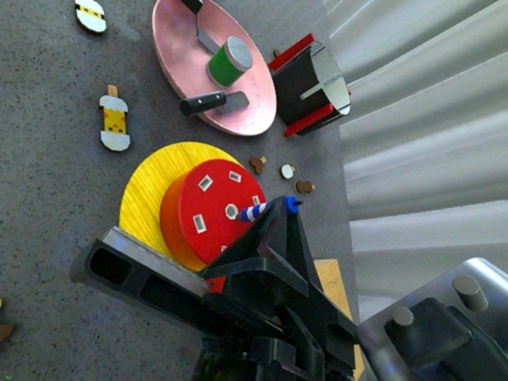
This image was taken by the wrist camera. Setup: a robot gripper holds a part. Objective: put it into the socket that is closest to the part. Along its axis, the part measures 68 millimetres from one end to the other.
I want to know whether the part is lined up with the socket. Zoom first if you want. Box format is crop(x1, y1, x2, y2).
crop(200, 160, 300, 260)
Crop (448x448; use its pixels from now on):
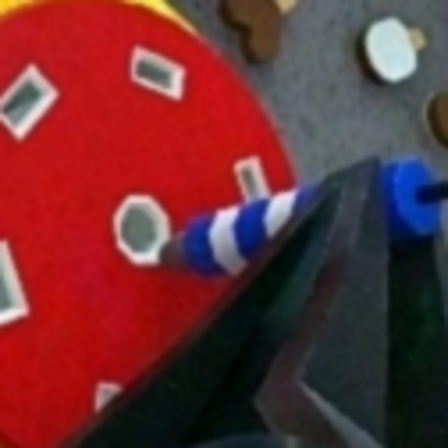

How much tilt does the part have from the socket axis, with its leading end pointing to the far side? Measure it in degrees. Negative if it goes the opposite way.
0

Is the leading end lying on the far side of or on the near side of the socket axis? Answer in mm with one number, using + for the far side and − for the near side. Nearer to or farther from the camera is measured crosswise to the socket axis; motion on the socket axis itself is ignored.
-3.0

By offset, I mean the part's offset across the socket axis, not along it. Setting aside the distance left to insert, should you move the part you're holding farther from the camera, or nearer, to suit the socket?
Farther

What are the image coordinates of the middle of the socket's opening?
(143, 230)

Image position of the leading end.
(168, 257)

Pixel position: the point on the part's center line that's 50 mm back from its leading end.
(365, 209)

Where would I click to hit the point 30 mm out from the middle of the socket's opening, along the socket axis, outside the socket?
(244, 201)

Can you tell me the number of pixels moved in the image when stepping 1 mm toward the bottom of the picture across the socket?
4.9

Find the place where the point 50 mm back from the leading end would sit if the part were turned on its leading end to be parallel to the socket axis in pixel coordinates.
(364, 207)

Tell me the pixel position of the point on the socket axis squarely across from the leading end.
(170, 222)

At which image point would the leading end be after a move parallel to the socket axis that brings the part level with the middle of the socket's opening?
(140, 264)
